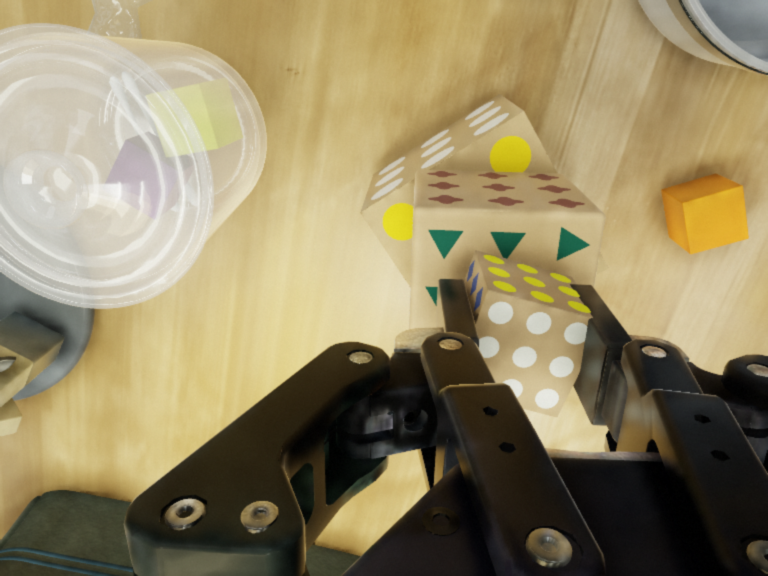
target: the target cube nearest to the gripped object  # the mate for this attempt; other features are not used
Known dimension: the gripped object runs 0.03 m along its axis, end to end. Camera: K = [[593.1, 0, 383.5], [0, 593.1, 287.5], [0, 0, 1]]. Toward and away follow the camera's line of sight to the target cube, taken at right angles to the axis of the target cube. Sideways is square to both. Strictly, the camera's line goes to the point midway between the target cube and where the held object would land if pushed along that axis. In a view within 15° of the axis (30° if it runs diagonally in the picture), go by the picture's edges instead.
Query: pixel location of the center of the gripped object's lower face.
(505, 307)

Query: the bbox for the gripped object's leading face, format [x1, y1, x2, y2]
[442, 249, 572, 362]

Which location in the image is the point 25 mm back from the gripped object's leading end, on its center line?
(520, 348)

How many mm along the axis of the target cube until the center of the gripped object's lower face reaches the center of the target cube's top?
2 mm

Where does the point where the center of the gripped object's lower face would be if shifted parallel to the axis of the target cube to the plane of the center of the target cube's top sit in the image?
(505, 305)

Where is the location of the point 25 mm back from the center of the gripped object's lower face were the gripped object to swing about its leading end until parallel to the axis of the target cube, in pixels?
(518, 348)

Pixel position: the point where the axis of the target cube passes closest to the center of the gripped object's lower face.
(502, 301)

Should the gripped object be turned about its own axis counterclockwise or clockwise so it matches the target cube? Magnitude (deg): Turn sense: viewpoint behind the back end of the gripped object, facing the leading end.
counterclockwise, 14°

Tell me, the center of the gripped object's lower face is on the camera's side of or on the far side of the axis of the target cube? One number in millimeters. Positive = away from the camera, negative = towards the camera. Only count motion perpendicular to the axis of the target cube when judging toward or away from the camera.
2

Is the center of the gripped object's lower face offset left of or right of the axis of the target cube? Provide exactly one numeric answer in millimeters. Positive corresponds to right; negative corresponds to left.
0

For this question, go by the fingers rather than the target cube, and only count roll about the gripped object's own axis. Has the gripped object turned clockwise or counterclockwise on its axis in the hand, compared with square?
clockwise
